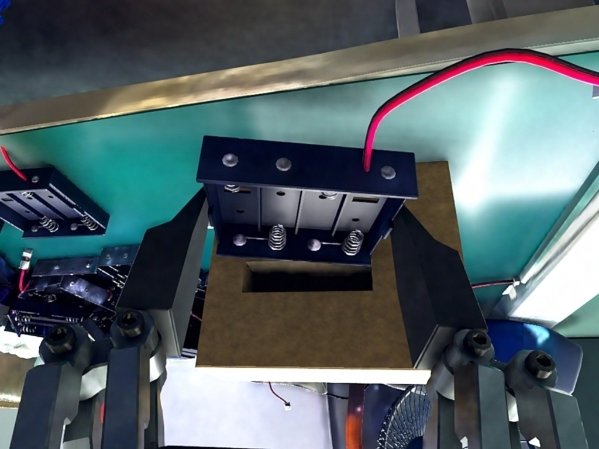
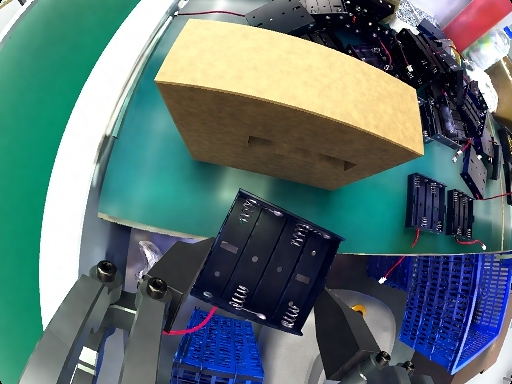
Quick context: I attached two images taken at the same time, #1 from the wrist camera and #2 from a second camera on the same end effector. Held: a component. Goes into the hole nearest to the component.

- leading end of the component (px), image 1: (295, 244)
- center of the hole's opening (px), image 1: (306, 275)
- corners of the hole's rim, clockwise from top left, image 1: (245, 261), (371, 258), (373, 290), (241, 292)
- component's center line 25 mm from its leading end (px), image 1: (300, 217)
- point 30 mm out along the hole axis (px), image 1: (296, 250)
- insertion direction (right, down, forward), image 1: [0.16, 0.47, 0.87]
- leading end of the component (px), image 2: (292, 215)
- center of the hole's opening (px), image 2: (302, 154)
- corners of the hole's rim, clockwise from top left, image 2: (249, 135), (357, 164), (344, 171), (247, 146)
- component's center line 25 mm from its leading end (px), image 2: (273, 258)
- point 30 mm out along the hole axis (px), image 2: (294, 206)
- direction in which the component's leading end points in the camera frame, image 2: [0.42, -0.88, 0.22]
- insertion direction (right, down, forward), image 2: [0.19, -0.97, 0.17]
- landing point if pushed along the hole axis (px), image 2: (302, 154)
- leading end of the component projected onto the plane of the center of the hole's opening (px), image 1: (306, 274)
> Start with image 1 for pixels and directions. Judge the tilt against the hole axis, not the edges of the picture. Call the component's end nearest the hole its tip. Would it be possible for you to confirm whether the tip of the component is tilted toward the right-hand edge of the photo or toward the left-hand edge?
It is tilted toward the left-hand edge.
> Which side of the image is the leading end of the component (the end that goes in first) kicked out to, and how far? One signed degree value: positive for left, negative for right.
12°
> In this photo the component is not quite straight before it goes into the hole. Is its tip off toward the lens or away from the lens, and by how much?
Away from the lens, 7°
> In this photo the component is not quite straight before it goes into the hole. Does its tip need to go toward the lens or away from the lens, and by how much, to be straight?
Toward the lens, 7°
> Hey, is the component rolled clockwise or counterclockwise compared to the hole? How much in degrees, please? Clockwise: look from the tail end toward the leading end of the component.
0°
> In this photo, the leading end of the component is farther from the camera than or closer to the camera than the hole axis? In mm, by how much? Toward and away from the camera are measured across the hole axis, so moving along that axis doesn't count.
0.4 mm farther
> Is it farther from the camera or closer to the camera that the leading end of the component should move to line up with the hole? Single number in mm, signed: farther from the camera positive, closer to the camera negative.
-0.4
